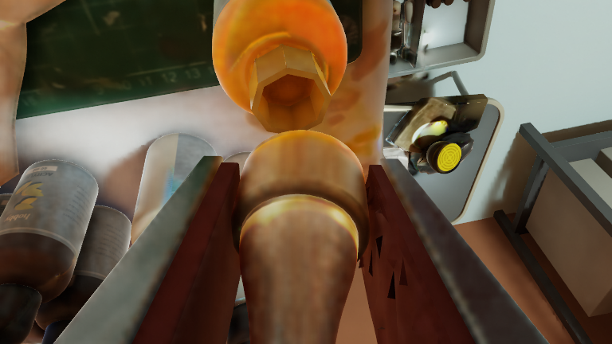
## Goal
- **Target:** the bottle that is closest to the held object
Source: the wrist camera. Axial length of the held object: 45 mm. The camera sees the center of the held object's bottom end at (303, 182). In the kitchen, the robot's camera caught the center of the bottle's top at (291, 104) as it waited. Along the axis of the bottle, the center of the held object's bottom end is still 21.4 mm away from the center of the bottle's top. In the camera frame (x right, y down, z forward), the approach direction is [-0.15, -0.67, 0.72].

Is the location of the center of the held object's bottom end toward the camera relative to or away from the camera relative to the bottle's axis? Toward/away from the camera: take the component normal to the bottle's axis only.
Away
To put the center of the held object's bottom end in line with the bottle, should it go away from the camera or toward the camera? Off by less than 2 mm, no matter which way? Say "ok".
Toward
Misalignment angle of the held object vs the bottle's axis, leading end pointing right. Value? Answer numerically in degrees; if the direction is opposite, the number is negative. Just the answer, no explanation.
9.0
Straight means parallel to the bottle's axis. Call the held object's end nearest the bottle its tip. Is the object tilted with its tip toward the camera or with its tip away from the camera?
It's tilted 9.2° with its tip away from the camera.
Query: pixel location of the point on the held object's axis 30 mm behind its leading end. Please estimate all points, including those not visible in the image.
(294, 324)
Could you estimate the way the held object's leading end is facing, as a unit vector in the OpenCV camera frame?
[0.03, -0.58, 0.82]
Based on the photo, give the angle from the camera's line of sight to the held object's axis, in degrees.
36.9°
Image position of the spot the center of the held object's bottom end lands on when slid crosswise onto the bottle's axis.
(306, 169)
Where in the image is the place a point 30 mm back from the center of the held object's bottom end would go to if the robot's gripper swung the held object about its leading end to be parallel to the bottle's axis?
(335, 338)
